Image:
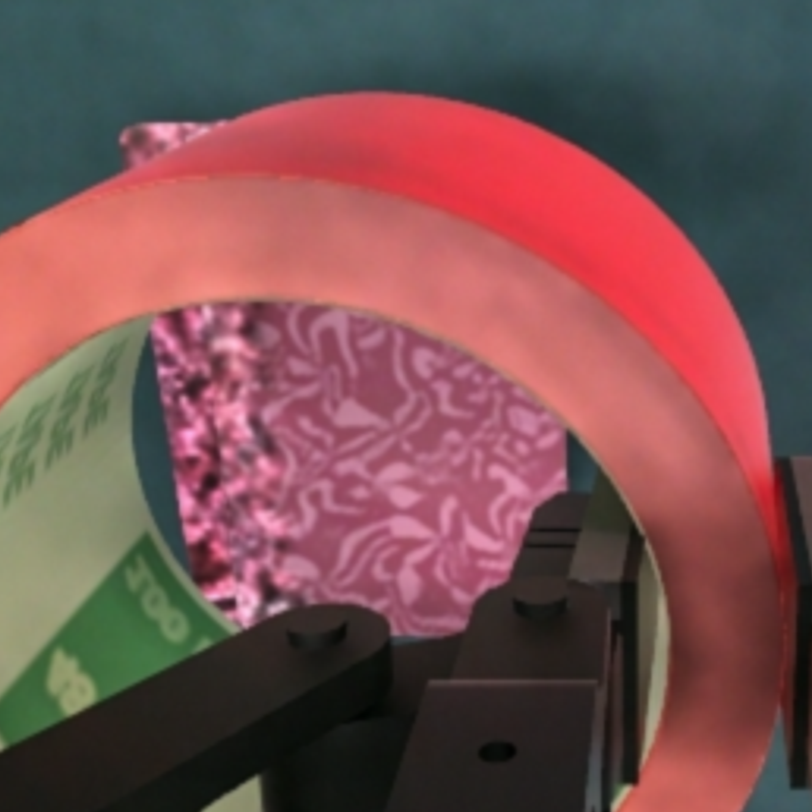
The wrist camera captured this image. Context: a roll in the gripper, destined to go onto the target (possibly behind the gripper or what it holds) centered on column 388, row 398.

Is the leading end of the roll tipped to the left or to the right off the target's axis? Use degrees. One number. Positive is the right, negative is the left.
-1
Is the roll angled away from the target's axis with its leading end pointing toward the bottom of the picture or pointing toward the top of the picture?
up
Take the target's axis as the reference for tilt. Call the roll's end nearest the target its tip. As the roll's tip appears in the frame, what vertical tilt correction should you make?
Tip tilted down
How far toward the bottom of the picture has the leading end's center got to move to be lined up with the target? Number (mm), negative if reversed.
2
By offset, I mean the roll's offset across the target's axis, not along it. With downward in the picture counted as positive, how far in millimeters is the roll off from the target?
-2 mm
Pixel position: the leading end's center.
[406, 457]
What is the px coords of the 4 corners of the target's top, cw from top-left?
[178, 125], [559, 128], [573, 640], [238, 635]
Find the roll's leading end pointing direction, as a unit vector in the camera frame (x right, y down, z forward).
[0.02, -0.35, 0.94]
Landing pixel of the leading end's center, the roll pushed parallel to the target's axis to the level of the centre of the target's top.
[451, 387]
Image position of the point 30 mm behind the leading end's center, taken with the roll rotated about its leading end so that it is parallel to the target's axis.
[346, 552]
